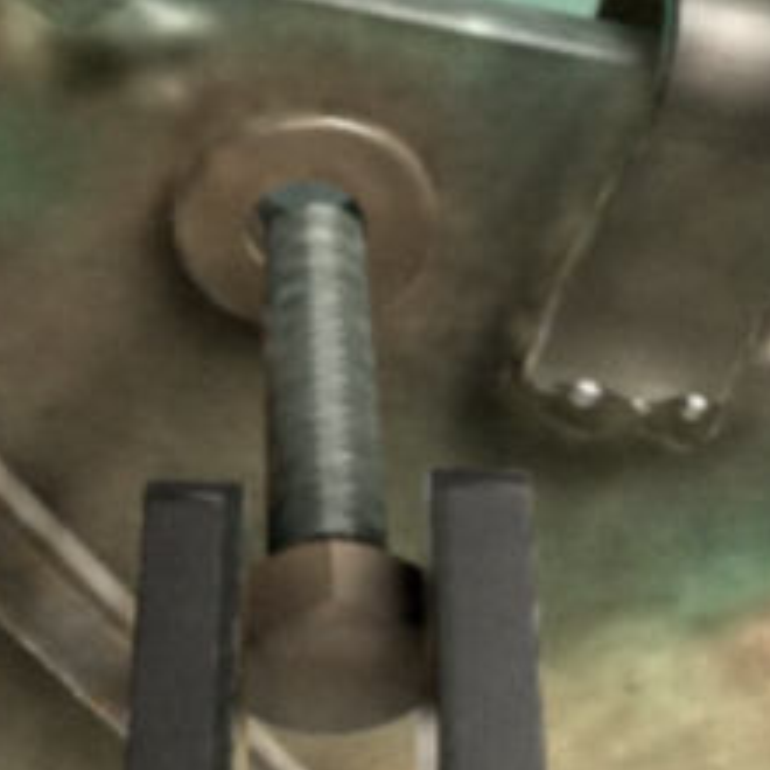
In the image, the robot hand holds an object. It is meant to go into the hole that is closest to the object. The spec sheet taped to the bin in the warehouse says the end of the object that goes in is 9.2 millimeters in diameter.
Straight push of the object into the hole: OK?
No. Tilt the object's back end 5 degrees closer to the camera, pivoting on its leading end. Move the object 0.6 mm left and 1.7 mm farther from the camera. Then guide it straight in.
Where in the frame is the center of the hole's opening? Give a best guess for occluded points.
(306, 231)
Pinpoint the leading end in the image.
(313, 236)
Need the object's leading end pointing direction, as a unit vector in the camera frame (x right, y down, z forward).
[-0.05, -0.68, 0.73]
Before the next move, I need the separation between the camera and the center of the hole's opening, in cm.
15.7 cm
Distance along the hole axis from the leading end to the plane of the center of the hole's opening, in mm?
3.3 mm
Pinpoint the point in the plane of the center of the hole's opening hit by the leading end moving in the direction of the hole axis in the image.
(311, 215)
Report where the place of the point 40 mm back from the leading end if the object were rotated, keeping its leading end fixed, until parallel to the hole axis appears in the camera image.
(341, 571)
